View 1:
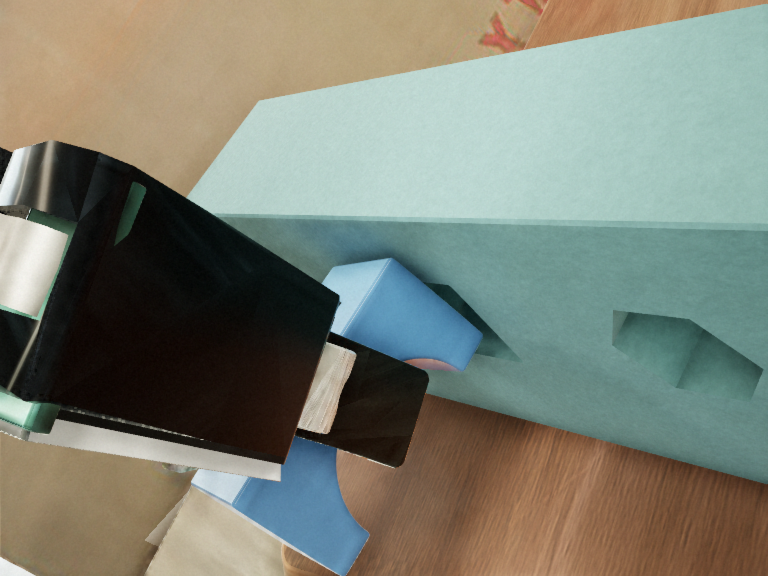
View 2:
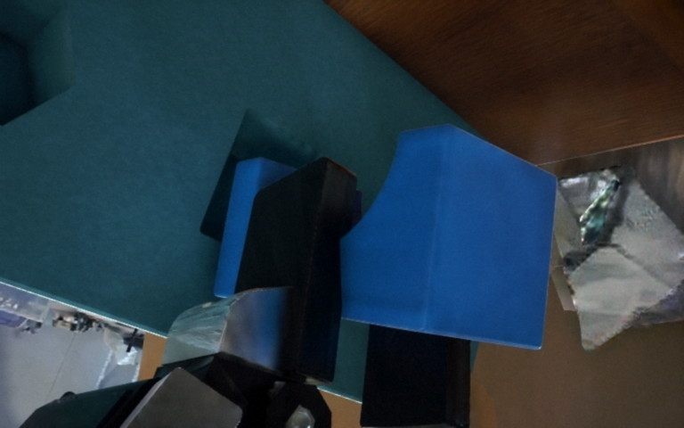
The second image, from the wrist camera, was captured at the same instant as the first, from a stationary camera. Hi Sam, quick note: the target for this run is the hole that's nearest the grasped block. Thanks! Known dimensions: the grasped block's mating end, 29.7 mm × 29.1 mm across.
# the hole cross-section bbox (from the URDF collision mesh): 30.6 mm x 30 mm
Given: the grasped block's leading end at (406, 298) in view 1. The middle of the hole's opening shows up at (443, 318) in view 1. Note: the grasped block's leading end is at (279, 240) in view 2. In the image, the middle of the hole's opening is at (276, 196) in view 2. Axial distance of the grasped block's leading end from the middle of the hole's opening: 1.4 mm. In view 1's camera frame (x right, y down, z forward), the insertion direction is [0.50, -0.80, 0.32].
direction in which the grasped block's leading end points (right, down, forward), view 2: [-0.63, 0.03, 0.77]
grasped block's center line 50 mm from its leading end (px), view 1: (291, 487)
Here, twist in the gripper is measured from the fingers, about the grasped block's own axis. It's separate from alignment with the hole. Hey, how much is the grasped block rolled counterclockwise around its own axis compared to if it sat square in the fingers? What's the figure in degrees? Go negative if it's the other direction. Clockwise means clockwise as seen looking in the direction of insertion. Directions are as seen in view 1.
11
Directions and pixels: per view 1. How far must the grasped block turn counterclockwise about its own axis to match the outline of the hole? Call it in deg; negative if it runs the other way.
-11
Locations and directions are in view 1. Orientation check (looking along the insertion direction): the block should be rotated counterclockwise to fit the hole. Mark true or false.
False
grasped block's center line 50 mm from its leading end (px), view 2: (447, 241)
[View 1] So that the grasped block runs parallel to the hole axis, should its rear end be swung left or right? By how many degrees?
0 degrees
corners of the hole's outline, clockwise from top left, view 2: (247, 106), (342, 167), (304, 281), (197, 231)
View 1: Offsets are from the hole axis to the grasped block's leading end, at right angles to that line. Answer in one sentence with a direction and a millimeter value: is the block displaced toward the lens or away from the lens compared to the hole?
It is displaced 2.8 mm toward the lens.
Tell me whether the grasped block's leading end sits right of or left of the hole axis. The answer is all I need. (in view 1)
left
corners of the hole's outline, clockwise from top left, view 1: (365, 275), (449, 285), (524, 363), (438, 346)
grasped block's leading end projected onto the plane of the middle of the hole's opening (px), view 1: (409, 293)
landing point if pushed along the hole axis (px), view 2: (275, 240)
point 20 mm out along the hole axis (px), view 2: (330, 191)
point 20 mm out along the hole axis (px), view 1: (401, 390)
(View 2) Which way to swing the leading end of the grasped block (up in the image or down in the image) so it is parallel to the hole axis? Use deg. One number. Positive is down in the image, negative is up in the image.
0
